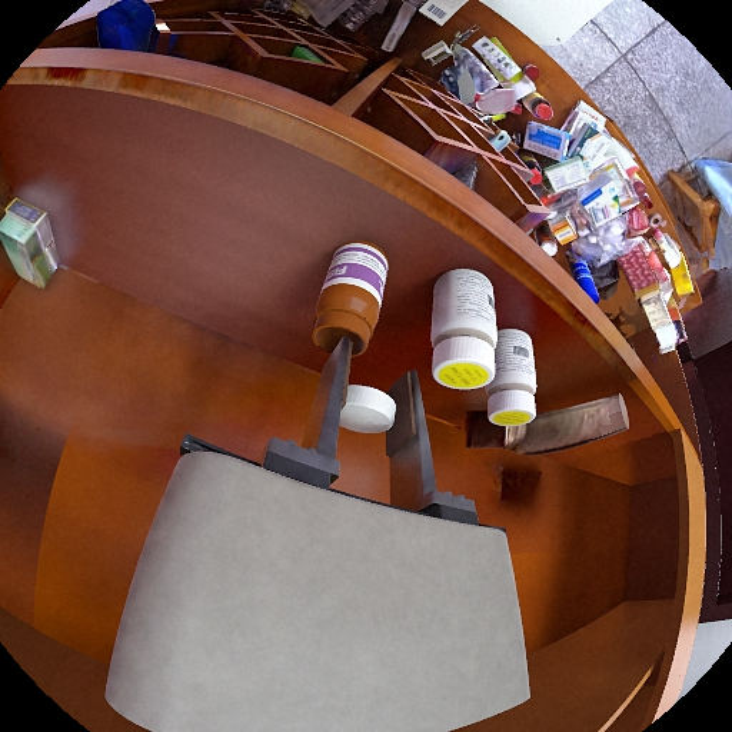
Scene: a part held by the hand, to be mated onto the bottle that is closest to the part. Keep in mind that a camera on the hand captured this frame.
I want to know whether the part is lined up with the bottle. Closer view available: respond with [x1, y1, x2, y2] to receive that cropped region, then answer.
[260, 260, 440, 440]
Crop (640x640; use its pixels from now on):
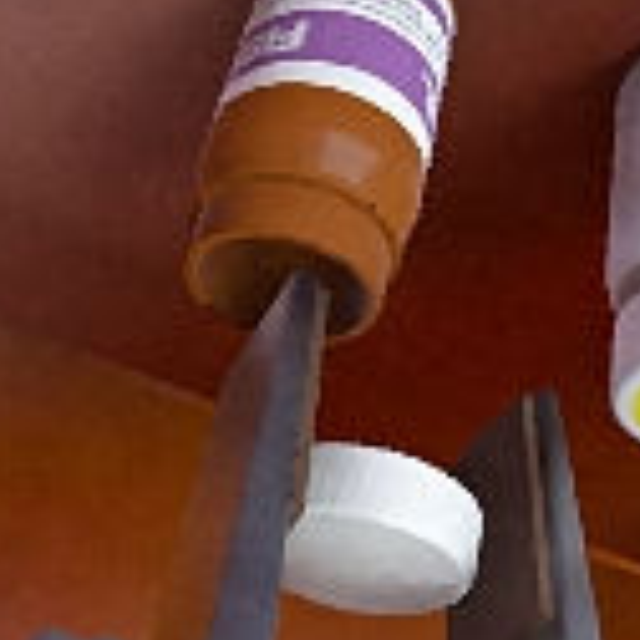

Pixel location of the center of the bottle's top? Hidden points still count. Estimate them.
(281, 291)

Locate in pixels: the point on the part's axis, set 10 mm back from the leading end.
(354, 563)

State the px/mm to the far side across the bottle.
3.4

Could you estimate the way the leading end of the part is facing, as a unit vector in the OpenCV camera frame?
[0.18, -0.81, 0.56]

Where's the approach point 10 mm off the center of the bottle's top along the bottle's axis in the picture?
(267, 346)

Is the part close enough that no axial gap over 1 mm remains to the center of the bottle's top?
No

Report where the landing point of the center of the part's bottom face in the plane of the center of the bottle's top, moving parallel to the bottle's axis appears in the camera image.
(392, 370)

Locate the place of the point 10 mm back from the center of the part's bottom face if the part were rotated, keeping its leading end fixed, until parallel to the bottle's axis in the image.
(354, 565)

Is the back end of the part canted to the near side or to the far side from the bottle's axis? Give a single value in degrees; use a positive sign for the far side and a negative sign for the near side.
-6

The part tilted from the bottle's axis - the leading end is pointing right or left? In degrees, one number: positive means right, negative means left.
1

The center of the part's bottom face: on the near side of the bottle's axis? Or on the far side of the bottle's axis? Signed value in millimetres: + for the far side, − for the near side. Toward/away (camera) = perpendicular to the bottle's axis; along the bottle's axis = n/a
17

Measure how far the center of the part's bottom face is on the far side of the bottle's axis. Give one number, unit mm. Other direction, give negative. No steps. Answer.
17
